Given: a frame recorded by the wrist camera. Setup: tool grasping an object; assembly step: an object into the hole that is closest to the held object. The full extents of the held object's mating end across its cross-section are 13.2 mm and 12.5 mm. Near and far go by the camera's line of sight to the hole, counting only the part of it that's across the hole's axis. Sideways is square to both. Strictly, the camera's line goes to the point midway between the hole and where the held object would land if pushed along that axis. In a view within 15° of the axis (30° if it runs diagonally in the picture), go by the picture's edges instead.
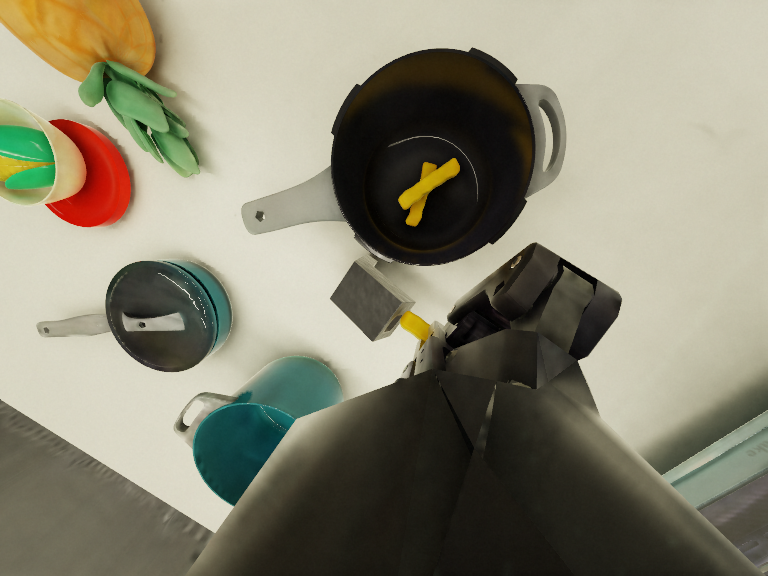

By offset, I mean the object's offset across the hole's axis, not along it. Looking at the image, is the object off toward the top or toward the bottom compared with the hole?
It's off toward the top of the image.

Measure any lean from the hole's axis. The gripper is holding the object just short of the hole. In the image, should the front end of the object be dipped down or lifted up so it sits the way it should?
up

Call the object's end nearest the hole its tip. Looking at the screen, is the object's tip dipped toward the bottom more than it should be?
Yes

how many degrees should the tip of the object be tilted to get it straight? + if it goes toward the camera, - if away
-5°

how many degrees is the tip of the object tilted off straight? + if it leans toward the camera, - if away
+5°

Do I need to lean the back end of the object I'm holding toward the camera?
Yes.
